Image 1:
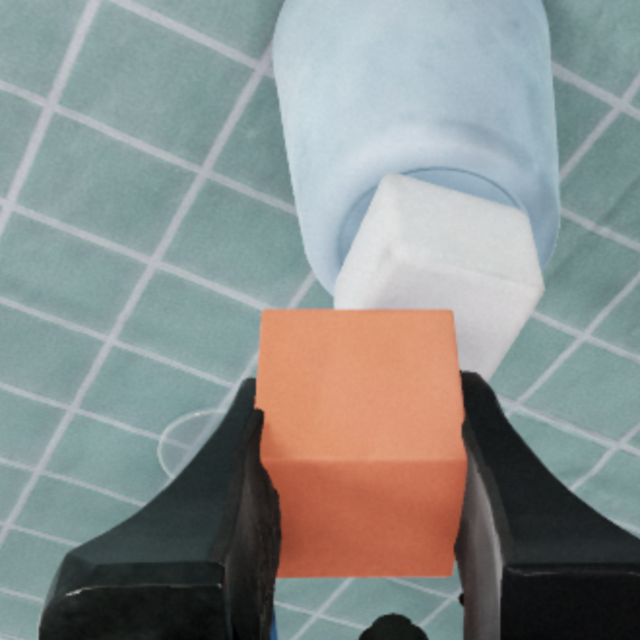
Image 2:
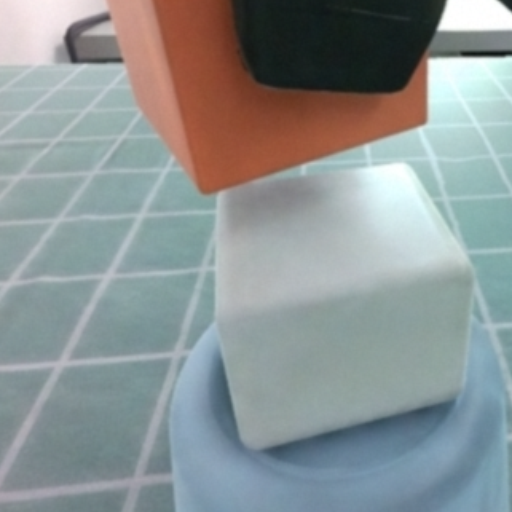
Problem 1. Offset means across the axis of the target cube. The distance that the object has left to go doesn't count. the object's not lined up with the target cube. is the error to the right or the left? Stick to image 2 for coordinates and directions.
to the left
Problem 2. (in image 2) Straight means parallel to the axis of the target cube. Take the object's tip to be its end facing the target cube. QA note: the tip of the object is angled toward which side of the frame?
Right
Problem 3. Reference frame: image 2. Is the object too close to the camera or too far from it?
Too far
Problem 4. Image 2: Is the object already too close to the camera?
No
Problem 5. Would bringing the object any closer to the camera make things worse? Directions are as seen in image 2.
No
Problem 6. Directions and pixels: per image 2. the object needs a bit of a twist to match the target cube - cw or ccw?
cw
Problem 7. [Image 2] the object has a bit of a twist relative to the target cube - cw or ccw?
ccw
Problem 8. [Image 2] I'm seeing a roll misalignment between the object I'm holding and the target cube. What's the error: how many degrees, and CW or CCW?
19° CCW
